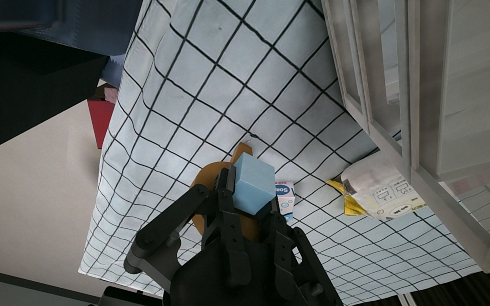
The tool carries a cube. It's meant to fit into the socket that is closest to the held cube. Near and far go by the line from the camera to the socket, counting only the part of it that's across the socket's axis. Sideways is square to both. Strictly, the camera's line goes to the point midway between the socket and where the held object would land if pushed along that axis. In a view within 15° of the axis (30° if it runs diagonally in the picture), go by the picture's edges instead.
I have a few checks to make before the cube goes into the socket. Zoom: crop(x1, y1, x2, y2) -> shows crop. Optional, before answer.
crop(190, 150, 290, 250)
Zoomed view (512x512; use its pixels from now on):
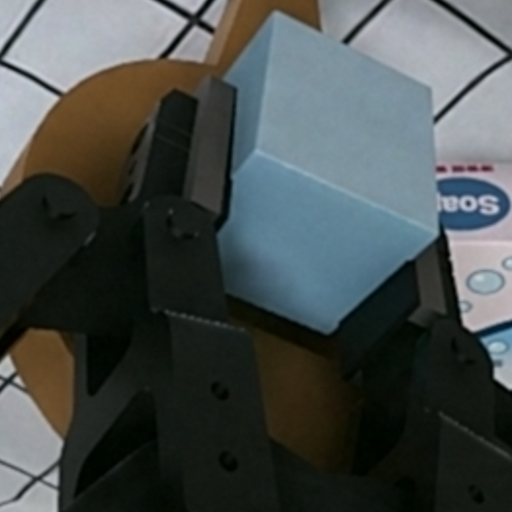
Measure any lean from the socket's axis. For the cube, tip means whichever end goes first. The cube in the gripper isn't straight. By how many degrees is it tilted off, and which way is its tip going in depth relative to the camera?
4°, tip away from the camera
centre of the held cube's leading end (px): (255, 224)
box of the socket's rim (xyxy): [167, 144, 341, 364]
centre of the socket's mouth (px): (263, 249)
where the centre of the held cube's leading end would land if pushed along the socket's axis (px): (246, 233)
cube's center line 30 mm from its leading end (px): (337, 133)
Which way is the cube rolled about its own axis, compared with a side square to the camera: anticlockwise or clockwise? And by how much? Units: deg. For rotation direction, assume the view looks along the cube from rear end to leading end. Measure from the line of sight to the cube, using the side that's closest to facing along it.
anticlockwise, 27°
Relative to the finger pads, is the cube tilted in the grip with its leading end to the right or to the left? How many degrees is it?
0°
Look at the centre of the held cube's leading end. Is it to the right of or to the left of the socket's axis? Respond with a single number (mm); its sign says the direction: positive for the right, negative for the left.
-4
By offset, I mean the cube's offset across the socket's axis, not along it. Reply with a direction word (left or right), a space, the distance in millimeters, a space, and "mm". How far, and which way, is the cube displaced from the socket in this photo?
left 4 mm
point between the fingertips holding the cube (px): (290, 179)
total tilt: 4°
